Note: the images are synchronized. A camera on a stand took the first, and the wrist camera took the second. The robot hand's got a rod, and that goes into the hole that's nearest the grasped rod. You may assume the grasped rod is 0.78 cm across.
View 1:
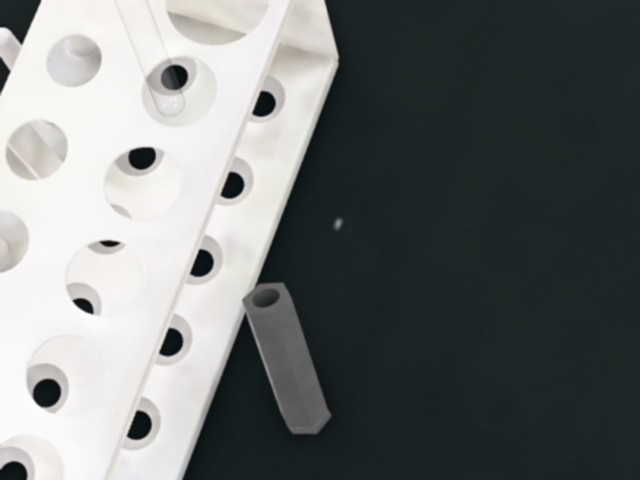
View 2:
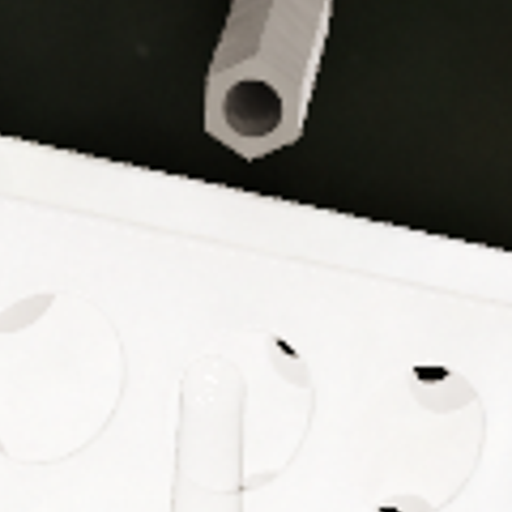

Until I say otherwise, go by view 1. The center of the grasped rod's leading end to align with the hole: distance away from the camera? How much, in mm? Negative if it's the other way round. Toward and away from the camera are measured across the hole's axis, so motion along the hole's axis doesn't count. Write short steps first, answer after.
View 1: leading end at (173, 111), hole at (266, 298)
View 2: leading end at (213, 376), hole at (252, 108)
Let g be the gap along the axis, d the offset away from view 1's camera, and s the offset to the right in view 1
s ≈ -7.4 mm
In view 1 it looks 55.1 mm out along the axis: 0.79 g + 0.61 d + 0.01 s = 55.1
In view 2 it looks 5.1 mm across the axis (right is positive): -0.79 d - 0.62 s = 5.1
Solving: g = 70.3 mm, d = -0.6 mm
Answer: 0.6

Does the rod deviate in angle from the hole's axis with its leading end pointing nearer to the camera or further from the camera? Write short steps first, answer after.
If it were straight, the rod would be seen about 60° from end-on
It's seen about 54° from end-on
Its back end leans 60 - 54 = 6° nearer to the camera, so its leading end points further from the camera
Answer: further
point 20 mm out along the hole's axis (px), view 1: (248, 246)
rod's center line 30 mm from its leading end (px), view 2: (206, 494)
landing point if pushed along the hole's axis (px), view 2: (275, 155)
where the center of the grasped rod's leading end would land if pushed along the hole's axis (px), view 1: (242, 307)

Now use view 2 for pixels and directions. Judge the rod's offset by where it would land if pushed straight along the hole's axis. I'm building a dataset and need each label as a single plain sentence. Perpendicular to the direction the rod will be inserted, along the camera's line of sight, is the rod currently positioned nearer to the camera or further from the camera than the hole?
It is positioned further from the camera.

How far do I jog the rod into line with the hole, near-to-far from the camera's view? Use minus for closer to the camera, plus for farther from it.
-5.5 mm

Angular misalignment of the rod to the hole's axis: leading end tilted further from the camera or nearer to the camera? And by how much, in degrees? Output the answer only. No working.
further, 2 degrees

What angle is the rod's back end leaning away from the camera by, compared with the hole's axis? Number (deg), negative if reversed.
-2
